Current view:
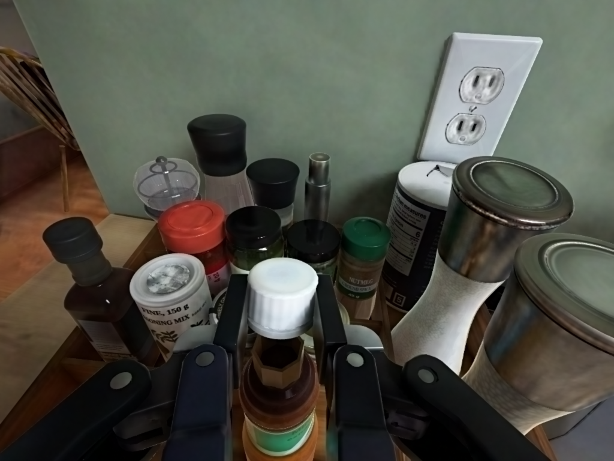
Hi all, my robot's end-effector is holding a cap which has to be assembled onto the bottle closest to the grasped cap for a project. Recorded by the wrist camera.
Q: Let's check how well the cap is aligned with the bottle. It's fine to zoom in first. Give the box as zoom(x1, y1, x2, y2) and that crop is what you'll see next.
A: zoom(190, 260, 370, 440)
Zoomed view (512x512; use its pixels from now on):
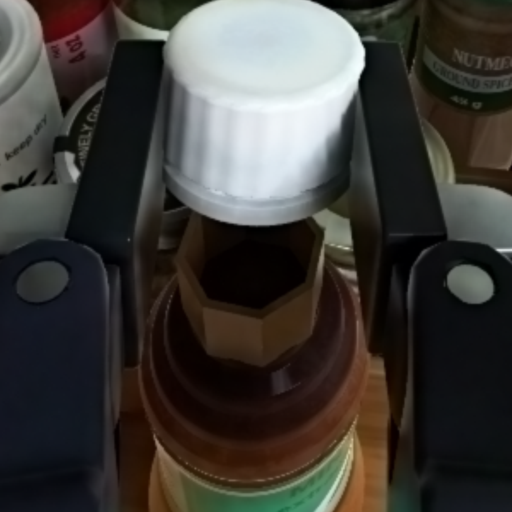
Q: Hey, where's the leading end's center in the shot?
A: (259, 150)
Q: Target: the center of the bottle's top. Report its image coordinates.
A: (251, 245)
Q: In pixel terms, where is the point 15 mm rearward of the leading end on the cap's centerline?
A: (263, 66)
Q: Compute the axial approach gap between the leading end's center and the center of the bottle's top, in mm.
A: 25.1 mm
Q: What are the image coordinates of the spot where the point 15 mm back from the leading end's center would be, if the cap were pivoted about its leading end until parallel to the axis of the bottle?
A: (257, 83)
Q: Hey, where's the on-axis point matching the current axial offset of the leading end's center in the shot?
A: (246, 152)
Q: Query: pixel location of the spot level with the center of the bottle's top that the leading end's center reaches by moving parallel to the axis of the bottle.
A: (262, 242)
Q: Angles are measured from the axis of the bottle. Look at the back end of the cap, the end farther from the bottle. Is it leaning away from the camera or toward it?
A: Away
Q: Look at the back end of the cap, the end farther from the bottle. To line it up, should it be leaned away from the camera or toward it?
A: Toward it
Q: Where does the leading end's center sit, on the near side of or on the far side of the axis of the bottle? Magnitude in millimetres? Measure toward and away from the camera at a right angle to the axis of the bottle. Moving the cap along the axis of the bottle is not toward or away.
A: Far side, 0.4 mm
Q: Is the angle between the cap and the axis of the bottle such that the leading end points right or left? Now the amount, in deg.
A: Left, 3.9 degrees
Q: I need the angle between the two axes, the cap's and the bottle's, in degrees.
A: 13.2 degrees
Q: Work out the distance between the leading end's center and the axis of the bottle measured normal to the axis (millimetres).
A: 1.9 mm
